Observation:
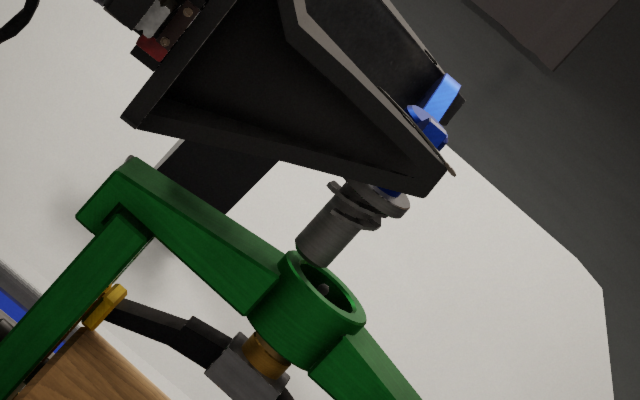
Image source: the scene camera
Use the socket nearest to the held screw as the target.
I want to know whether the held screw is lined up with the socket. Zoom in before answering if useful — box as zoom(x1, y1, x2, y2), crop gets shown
zoom(220, 170, 400, 350)
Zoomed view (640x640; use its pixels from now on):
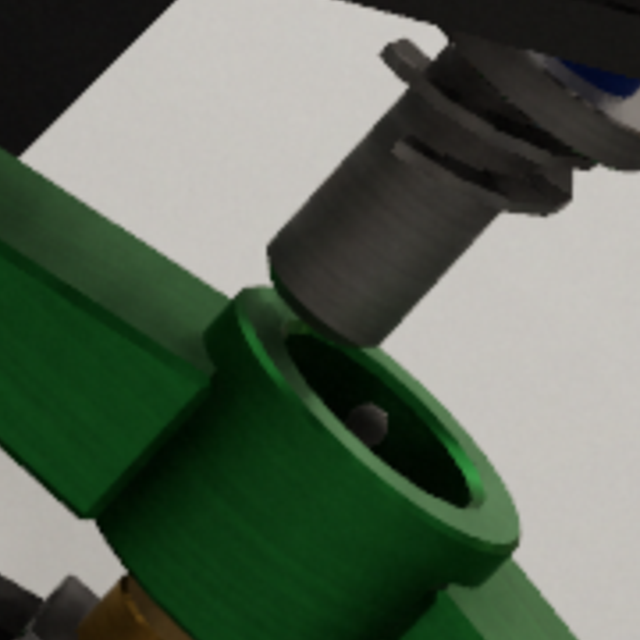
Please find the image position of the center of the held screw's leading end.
(312, 307)
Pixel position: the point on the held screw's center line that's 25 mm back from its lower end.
(517, 80)
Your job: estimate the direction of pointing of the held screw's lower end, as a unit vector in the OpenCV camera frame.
[-0.64, 0.71, 0.28]
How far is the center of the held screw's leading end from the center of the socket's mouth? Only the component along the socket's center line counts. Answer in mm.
2.9 mm
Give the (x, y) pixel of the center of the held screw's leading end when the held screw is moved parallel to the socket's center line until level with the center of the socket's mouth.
(289, 332)
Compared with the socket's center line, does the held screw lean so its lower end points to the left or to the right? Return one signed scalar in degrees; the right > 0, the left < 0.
1
